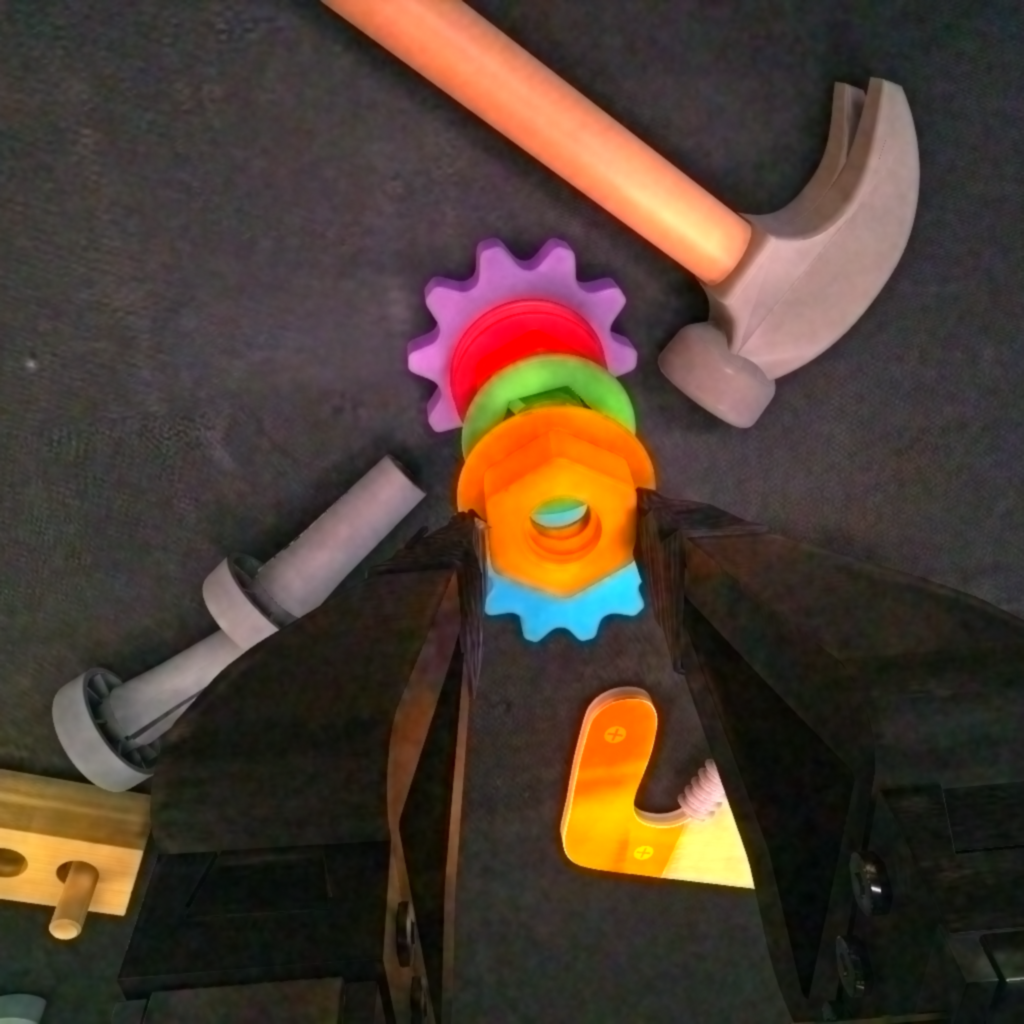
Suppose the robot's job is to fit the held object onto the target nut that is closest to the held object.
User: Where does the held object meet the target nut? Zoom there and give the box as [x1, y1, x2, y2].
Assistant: [340, 240, 670, 570]
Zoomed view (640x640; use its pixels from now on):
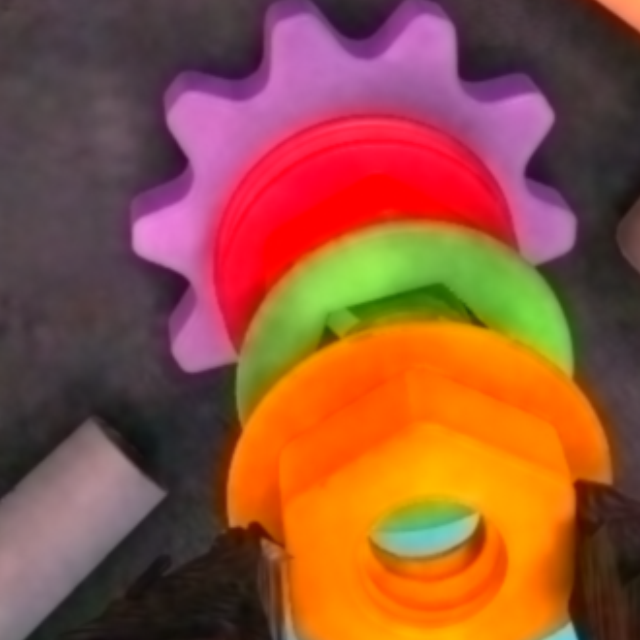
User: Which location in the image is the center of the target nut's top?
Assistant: (407, 387)
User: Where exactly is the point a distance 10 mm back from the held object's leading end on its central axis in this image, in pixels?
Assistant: (429, 551)
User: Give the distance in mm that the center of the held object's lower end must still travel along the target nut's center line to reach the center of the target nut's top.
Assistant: 22.2 mm
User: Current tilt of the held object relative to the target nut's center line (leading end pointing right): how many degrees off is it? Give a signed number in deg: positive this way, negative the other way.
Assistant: 4
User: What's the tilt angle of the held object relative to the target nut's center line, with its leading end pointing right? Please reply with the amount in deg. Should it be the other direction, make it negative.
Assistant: 4
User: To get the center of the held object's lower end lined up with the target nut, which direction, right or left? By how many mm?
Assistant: right, 2.3 mm
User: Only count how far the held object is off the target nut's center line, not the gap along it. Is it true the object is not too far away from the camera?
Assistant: Yes
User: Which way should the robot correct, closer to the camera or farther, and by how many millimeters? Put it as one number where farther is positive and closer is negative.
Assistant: +0.9 mm
